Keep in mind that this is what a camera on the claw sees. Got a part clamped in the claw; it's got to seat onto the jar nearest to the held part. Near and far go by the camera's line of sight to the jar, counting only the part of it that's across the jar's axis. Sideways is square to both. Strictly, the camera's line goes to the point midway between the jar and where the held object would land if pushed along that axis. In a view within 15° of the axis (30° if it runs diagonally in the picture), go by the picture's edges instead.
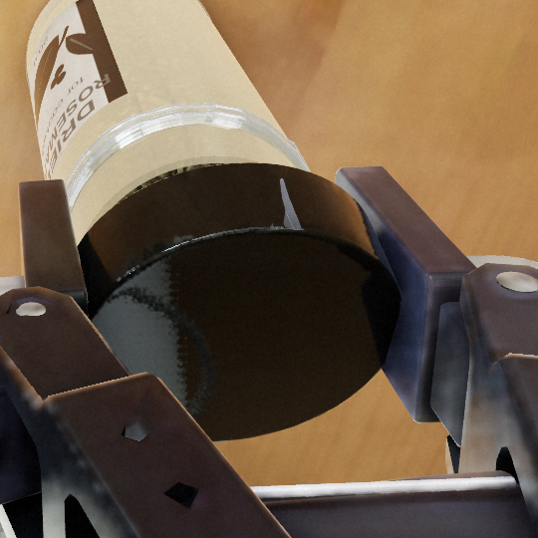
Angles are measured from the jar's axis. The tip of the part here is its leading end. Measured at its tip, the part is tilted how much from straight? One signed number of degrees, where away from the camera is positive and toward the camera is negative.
-14°
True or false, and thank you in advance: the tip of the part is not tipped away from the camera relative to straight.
True
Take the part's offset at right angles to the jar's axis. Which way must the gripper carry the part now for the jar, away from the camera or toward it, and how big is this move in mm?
Away from the camera, 3 mm.
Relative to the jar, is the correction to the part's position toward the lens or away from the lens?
Away from the lens
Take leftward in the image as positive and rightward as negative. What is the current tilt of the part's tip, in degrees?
-5°
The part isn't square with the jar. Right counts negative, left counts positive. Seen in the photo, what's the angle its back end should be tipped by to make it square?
-5°
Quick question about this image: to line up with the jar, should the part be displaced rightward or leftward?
It should be displaced leftward.
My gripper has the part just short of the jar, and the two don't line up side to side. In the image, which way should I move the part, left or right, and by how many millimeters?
Left, 2 mm
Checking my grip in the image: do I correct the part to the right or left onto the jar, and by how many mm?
Left, 2 mm
